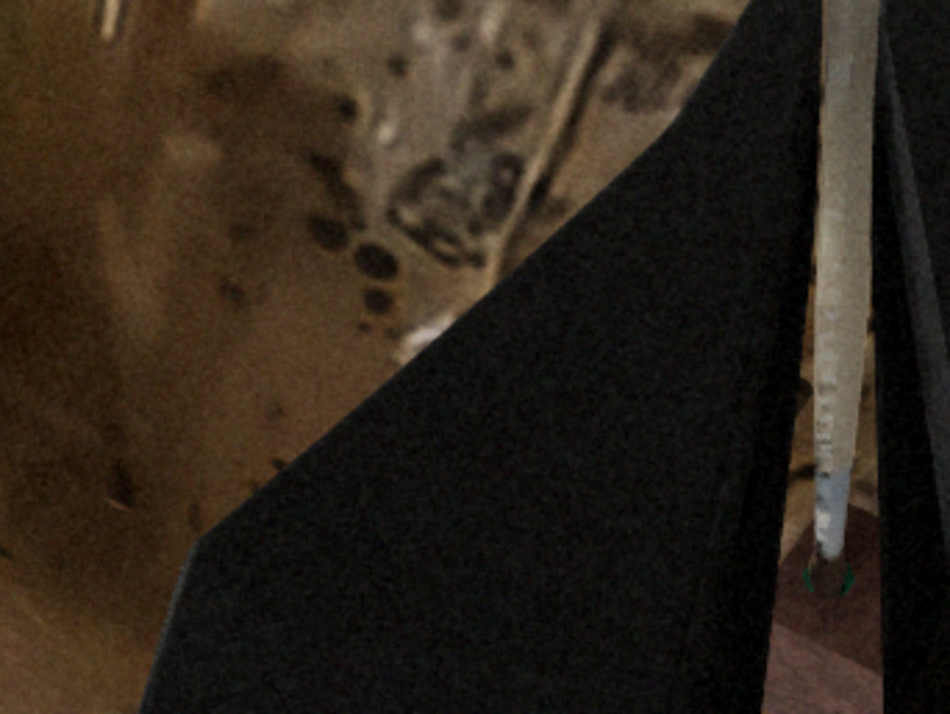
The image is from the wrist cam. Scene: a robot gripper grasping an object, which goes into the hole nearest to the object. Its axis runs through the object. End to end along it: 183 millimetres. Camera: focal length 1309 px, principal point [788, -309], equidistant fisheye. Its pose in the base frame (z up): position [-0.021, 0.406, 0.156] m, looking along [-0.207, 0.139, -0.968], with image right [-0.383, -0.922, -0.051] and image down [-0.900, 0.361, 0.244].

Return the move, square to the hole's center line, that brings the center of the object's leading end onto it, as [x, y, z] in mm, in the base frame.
[0.4, -0.6, -2.8]
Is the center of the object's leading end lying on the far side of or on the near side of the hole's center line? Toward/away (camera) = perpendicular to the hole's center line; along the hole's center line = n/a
Near side
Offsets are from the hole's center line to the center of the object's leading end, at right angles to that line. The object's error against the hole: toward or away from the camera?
Toward
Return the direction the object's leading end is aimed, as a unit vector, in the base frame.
[-0.89, 0.38, -0.24]
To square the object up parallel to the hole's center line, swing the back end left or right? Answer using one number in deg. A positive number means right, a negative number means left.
1
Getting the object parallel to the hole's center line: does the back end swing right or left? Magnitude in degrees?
Right, 1°
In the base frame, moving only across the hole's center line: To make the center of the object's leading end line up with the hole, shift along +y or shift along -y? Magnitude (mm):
-y, 1 mm
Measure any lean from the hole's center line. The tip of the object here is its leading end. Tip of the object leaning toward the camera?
No
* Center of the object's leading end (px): [826, 588]
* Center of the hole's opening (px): [829, 576]
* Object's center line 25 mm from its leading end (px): [830, 522]
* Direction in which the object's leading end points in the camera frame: [0.00, 0.88, 0.47]
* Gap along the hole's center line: 1 mm
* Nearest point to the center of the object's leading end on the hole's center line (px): [829, 573]
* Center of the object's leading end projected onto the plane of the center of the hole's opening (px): [825, 592]
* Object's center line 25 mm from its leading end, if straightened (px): [833, 518]
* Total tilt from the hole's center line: 2°
